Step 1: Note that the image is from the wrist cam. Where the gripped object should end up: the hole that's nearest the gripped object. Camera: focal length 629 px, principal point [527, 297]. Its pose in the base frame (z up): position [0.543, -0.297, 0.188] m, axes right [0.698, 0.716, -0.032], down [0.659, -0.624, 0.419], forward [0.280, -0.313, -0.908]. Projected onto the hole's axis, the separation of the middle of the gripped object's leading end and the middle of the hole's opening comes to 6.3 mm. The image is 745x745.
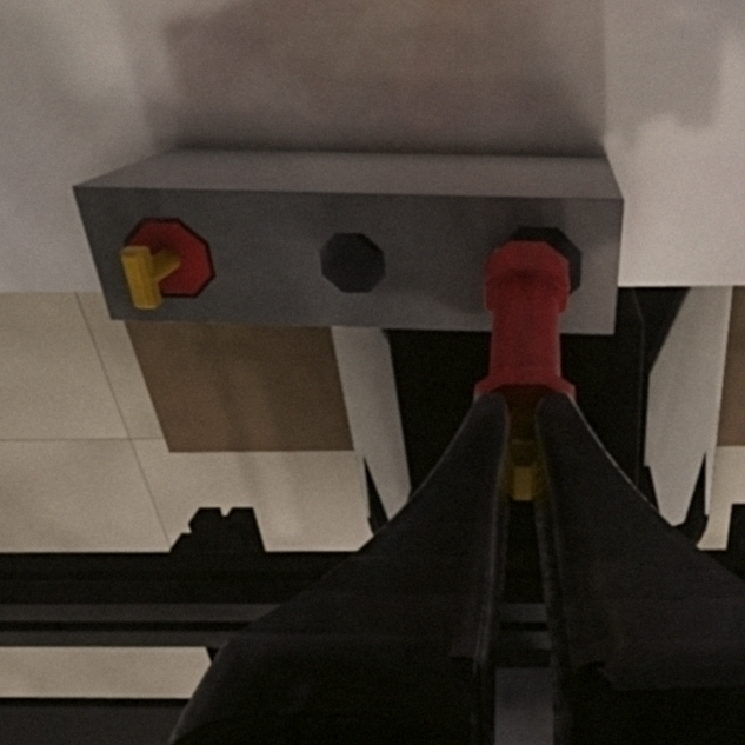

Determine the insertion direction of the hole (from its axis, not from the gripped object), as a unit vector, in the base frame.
[0.00, 0.00, -1.00]
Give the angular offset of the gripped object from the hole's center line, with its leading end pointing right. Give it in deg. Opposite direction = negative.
-2
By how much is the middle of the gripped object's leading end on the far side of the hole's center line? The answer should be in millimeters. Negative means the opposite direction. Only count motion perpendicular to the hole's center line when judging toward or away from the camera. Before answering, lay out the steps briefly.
Leading end at [526, 269], hole at [537, 268]
Gap along the axis ≈ 6.3 mm
Pushed straight in, it lands at [527, 259]
Its miss has a component of 7.9 px to the near side
Scale that way ≈ 3.78 px/mm
Offset = 7.9 / 3.78 = 2.1 mm
Final answer: -2.1
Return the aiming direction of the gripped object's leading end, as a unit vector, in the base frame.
[-0.28, 0.24, -0.93]
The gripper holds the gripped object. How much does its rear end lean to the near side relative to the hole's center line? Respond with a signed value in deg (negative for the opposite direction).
-21
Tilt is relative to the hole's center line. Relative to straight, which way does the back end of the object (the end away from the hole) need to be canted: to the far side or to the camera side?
Camera side
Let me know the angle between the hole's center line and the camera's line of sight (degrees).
22
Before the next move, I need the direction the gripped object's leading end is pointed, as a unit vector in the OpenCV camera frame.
[0.01, -0.72, 0.69]
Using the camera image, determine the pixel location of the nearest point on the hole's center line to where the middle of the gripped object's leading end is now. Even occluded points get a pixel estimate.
[537, 278]
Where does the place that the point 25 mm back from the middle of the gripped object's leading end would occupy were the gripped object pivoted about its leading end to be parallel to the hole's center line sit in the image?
[522, 316]
